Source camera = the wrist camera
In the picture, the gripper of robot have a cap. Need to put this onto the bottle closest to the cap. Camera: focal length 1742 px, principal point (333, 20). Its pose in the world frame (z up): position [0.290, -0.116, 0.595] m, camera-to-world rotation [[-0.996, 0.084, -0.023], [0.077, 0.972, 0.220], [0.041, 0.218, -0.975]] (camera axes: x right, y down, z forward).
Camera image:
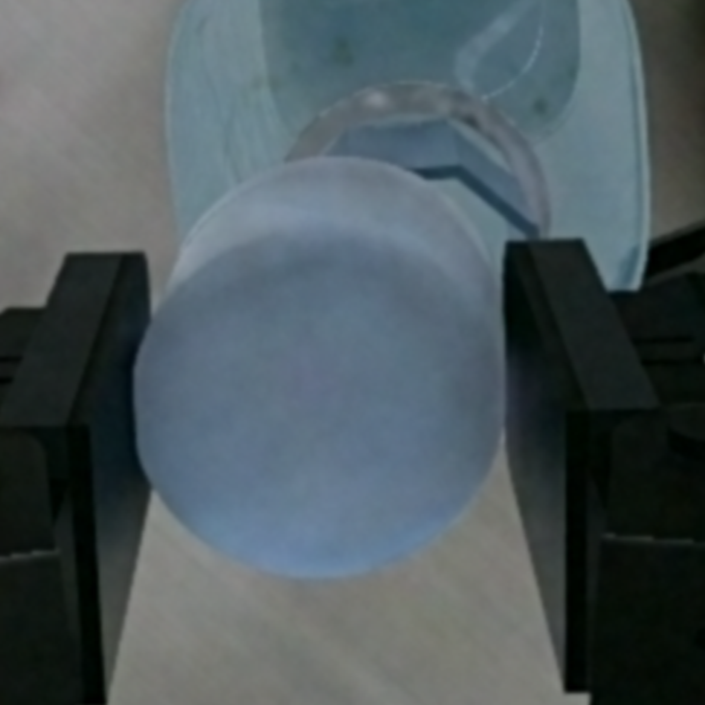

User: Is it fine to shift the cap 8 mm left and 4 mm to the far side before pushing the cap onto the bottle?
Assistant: No. That move goes the wrong way. Move the cap 8 mm right and 4 mm to the far side. Then push it straight on.
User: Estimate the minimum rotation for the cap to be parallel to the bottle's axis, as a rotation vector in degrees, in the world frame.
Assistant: [0, -2, 0]
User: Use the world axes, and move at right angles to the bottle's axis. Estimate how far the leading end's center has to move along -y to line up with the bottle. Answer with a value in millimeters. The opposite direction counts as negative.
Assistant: -3
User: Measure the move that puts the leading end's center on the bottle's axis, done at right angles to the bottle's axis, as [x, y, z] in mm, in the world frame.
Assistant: [-8.8, 2.9, 0.0]
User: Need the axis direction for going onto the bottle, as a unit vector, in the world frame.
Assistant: [0.00, 0.00, -1.00]
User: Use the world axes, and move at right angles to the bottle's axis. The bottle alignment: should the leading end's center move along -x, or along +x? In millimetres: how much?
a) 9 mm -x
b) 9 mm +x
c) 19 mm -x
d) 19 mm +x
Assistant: a
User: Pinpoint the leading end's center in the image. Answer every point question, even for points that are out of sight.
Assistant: (334, 318)
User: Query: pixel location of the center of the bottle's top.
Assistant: (418, 289)
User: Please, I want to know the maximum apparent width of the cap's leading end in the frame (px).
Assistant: 341 px
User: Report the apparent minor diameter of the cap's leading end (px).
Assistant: 317 px
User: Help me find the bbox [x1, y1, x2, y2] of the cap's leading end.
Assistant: [164, 155, 504, 473]
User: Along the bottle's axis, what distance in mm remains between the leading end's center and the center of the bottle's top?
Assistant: 13 mm
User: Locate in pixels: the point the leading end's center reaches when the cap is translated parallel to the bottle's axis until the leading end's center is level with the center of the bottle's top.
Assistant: (329, 270)
